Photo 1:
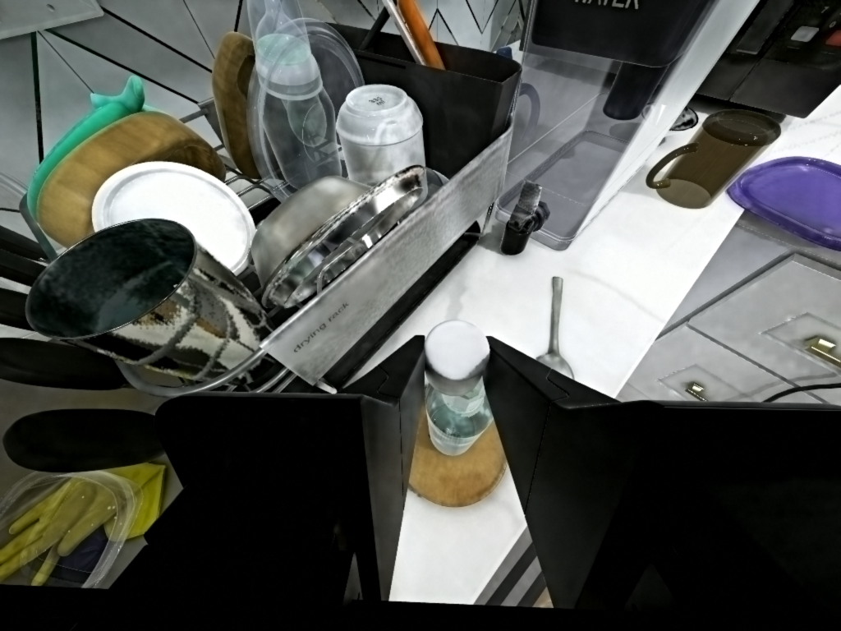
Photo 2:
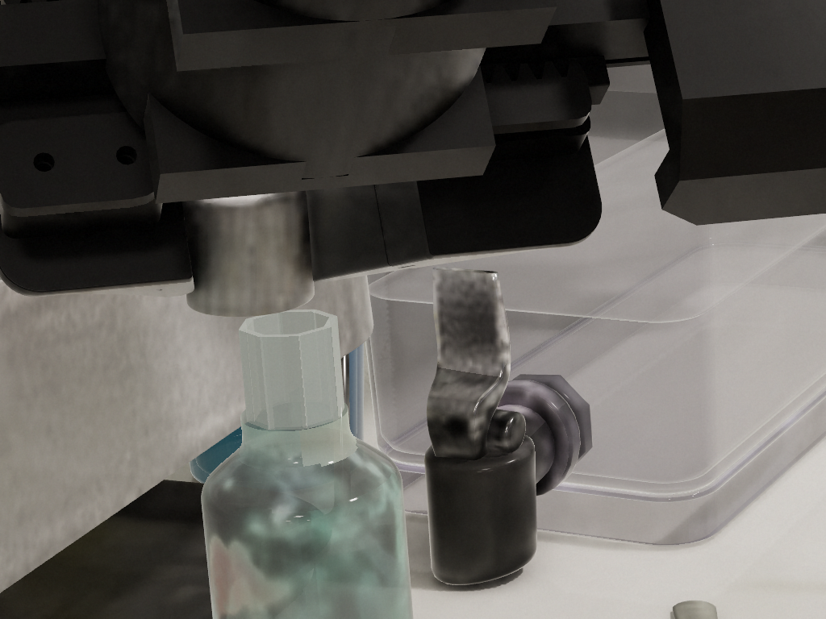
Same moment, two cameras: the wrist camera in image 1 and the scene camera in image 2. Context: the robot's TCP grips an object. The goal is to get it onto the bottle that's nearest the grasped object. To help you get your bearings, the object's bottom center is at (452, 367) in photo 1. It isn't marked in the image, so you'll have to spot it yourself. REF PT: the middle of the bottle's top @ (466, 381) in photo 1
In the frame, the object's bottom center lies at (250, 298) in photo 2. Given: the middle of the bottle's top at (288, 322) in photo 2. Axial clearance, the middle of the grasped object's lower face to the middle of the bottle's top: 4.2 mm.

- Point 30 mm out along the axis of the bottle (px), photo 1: (475, 352)
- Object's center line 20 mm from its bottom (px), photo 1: (456, 348)
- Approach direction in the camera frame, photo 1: [0.05, 0.52, 0.86]
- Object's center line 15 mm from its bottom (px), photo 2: (244, 218)
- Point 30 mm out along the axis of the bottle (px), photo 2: (274, 159)
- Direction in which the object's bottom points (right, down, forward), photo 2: [0.05, 0.96, 0.29]
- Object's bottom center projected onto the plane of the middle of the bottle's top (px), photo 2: (252, 321)
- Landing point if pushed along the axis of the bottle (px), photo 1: (452, 371)
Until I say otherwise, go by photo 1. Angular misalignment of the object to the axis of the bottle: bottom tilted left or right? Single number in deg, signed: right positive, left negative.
-1
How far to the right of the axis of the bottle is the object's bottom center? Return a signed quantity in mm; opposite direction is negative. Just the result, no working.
-6.6
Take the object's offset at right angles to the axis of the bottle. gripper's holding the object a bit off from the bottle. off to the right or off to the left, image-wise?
to the left
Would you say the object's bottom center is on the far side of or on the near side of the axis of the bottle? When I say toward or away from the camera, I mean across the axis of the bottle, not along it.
Far side
